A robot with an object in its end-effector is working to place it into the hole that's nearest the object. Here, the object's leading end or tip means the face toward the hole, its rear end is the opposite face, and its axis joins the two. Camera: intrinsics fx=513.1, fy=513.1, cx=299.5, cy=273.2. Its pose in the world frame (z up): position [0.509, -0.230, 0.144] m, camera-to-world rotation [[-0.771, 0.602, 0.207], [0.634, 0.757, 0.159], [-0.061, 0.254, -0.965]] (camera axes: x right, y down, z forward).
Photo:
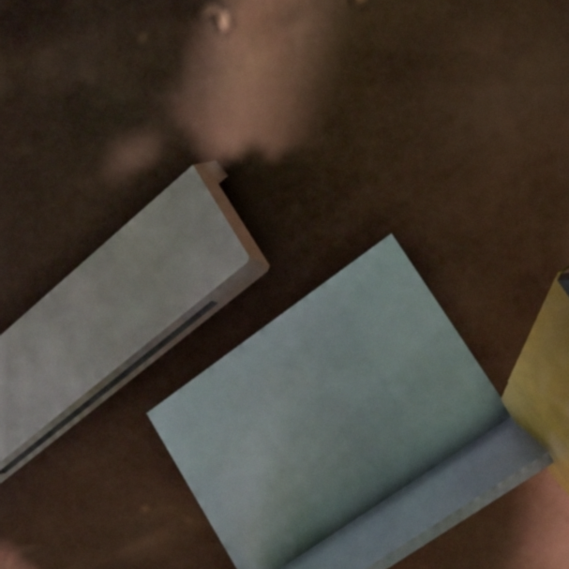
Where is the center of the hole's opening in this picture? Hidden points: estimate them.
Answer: (100, 393)

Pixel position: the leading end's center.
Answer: (265, 326)

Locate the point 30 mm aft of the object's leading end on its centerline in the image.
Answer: (364, 467)

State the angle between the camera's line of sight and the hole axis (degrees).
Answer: 69.3°

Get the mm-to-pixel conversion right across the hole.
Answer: 5.9

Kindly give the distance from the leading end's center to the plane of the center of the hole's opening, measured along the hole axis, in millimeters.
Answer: 6.5 mm

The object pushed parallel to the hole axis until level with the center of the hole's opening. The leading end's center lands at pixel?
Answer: (248, 297)

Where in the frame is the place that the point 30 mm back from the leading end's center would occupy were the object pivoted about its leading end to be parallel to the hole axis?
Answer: (356, 480)

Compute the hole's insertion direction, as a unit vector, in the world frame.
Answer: [0.00, -0.85, -0.53]

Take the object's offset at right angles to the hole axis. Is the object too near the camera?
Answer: Yes

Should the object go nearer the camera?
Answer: No

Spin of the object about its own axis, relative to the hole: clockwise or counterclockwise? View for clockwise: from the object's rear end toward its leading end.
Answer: clockwise

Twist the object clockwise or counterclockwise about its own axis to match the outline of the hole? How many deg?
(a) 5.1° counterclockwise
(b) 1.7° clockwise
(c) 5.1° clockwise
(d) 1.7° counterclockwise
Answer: a

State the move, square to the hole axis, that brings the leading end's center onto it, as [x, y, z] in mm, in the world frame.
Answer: [31.6, -4.0, 6.4]

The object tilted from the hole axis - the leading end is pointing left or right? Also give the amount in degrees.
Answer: left, 7.0°

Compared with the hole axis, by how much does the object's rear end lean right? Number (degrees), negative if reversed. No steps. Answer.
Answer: 7.0

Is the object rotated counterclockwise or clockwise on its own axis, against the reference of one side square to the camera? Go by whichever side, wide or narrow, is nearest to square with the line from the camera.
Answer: counterclockwise

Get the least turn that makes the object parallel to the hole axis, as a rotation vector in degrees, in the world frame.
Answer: [16, 0, 1]

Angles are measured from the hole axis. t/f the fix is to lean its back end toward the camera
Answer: true

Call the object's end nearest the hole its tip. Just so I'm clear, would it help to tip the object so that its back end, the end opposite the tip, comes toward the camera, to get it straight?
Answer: Yes
